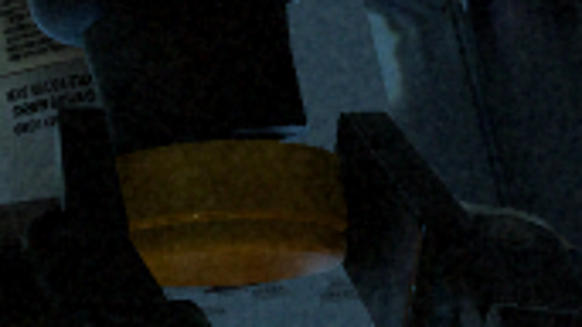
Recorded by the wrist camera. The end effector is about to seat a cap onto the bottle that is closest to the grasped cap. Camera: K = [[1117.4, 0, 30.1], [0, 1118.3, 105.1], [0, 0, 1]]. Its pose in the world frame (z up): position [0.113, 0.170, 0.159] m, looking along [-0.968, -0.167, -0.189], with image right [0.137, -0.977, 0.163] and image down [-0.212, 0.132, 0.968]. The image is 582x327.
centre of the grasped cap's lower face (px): (210, 173)
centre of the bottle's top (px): (208, 150)
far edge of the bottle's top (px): (210, 161)
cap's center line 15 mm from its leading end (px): (218, 269)
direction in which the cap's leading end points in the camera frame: [-0.03, -0.96, 0.29]
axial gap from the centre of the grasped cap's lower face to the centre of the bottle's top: 4 mm
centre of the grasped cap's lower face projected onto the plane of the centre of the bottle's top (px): (206, 151)
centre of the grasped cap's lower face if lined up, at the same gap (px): (213, 173)
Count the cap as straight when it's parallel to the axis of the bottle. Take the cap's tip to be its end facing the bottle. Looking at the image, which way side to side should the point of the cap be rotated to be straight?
Left
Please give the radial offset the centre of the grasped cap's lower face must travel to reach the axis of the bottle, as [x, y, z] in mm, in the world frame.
[0.2, -0.3, 0.0]
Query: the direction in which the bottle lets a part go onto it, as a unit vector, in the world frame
[0.00, 0.00, -1.00]
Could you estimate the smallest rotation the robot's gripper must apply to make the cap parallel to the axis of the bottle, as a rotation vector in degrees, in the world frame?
[9, -5, 0]
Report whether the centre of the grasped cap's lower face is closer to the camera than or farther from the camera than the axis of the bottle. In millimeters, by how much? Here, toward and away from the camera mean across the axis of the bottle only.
Unclear from this view: probably between 15 mm closer and 4 mm farther. I'd look again from closer, or from another side.
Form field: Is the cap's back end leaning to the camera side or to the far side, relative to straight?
The back end leans 7° to the camera side.
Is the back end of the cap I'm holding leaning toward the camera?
Yes.
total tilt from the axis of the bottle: 10°
